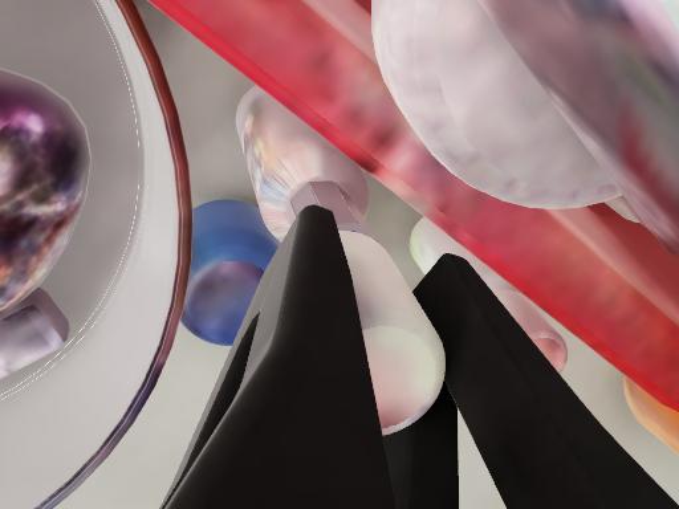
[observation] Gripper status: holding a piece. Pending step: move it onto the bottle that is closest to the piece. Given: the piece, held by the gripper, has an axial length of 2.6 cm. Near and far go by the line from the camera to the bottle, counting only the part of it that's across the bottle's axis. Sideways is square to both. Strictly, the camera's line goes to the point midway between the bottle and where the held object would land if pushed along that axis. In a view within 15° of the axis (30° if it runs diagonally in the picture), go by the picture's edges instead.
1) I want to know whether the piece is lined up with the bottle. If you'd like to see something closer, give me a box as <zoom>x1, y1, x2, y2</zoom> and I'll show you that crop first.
<zoom>70, 60, 440, 430</zoom>
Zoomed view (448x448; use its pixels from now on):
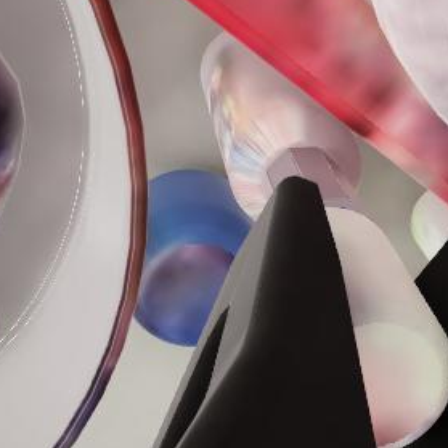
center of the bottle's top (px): [329, 238]
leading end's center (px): [322, 269]
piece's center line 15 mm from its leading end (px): [347, 331]
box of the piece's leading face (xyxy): [250, 202, 391, 332]
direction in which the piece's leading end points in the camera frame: [-0.18, -0.39, 0.90]
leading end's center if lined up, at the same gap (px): [361, 303]
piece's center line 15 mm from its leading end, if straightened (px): [348, 331]
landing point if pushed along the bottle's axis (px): [295, 208]

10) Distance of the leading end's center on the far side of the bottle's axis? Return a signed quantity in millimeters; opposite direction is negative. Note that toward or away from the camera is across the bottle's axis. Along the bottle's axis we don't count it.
-6.3

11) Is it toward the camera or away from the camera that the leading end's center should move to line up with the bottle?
away

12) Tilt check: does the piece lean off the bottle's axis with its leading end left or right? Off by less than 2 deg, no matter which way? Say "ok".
ok
